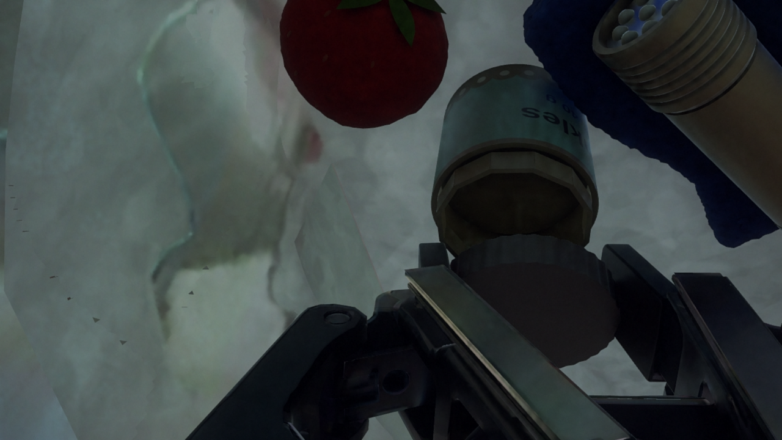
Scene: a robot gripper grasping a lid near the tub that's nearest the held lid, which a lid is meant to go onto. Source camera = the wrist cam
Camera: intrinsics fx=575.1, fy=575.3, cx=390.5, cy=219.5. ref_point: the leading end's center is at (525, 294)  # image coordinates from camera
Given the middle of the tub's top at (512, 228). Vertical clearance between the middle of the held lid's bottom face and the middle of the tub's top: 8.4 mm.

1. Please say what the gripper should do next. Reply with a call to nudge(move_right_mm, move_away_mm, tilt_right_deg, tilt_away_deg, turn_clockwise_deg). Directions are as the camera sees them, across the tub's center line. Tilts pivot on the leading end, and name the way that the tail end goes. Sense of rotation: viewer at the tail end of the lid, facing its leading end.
nudge(-3.5, -17.9, 0, 0, 0)

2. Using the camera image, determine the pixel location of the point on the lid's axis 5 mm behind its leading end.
(525, 308)

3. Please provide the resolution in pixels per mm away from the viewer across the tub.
2.6

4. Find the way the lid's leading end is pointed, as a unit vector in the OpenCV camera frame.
[0.15, -0.69, 0.71]

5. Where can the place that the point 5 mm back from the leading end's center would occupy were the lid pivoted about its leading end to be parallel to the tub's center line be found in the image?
(525, 308)

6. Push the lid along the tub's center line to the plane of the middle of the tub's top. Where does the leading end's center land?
(525, 271)

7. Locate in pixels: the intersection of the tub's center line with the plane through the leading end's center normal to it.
(512, 250)
